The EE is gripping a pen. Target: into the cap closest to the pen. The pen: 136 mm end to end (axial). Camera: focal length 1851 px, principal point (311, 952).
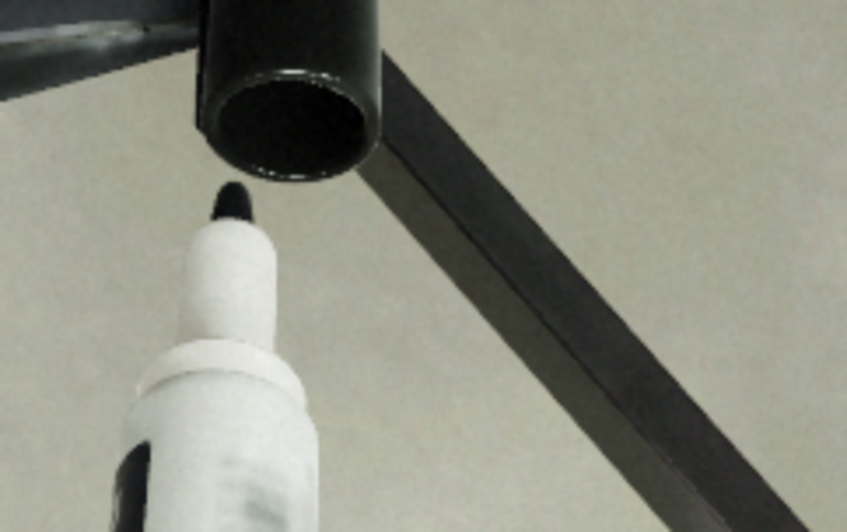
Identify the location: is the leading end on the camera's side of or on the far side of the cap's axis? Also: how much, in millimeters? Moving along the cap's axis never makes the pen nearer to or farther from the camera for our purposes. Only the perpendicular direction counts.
4.1 mm to the far side

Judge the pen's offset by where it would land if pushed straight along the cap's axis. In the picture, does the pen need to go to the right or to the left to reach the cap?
It needs to go to the right.

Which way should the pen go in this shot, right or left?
It should go right.

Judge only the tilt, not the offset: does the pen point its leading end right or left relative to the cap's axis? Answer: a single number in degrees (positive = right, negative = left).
+1

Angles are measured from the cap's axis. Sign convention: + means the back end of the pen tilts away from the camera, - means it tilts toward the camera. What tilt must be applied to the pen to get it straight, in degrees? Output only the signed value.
+15

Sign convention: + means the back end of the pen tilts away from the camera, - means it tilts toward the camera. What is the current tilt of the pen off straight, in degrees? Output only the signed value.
-15
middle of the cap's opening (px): (291, 131)
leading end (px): (234, 185)
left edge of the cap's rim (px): (216, 127)
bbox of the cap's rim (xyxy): [216, 82, 364, 175]
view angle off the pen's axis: 41°
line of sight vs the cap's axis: 55°
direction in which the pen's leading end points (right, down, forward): [0.02, -0.90, 0.44]
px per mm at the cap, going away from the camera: 7.9
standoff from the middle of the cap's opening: 2.3 mm
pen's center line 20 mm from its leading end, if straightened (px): (226, 414)
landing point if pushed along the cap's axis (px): (235, 159)
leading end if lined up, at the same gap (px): (290, 157)
